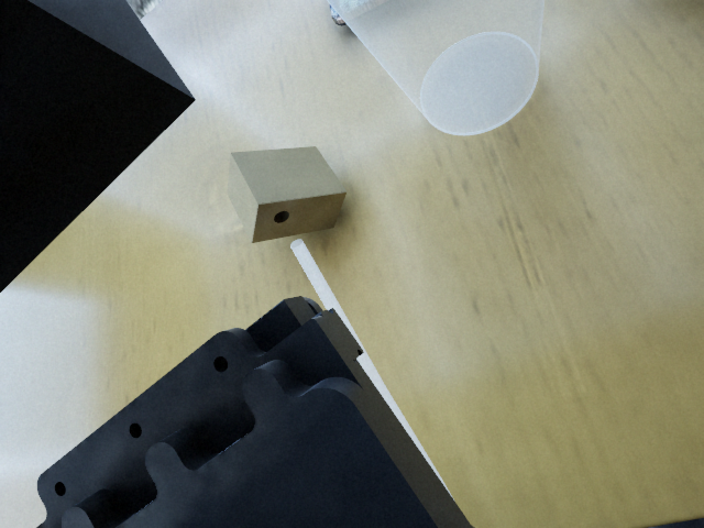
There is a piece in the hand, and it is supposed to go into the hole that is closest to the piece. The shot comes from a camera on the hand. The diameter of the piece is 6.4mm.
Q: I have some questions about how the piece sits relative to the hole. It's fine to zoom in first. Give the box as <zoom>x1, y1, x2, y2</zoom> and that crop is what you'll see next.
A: <zoom>220, 180, 350, 310</zoom>
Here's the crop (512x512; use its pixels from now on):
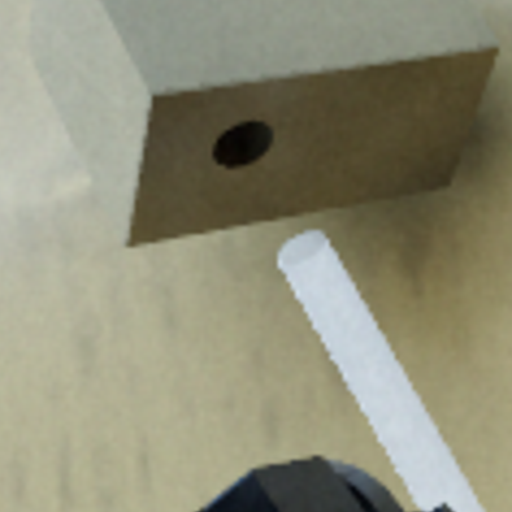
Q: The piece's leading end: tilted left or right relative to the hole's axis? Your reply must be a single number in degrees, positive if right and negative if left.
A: -1
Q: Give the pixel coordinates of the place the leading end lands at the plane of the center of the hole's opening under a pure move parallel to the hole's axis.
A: [256, 167]
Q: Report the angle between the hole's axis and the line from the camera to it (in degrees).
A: 52
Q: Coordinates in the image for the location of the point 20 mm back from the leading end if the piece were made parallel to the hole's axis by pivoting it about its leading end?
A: [370, 373]
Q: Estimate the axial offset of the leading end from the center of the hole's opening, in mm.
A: 14.2
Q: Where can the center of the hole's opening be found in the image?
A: [243, 144]
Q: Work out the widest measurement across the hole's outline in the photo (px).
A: 65
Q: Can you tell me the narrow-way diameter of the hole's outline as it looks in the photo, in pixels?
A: 41
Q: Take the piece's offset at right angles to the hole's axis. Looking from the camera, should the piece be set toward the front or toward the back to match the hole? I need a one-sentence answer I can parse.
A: It should be set toward the front.
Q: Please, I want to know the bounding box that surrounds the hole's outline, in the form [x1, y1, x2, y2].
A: [212, 120, 273, 168]
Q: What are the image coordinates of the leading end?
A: [301, 248]
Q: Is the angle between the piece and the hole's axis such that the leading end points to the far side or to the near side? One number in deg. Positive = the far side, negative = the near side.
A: -4
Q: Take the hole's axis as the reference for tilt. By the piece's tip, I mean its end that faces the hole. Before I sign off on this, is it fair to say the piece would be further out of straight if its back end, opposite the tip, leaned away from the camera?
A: Yes
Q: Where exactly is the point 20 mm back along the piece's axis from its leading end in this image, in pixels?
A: [375, 377]
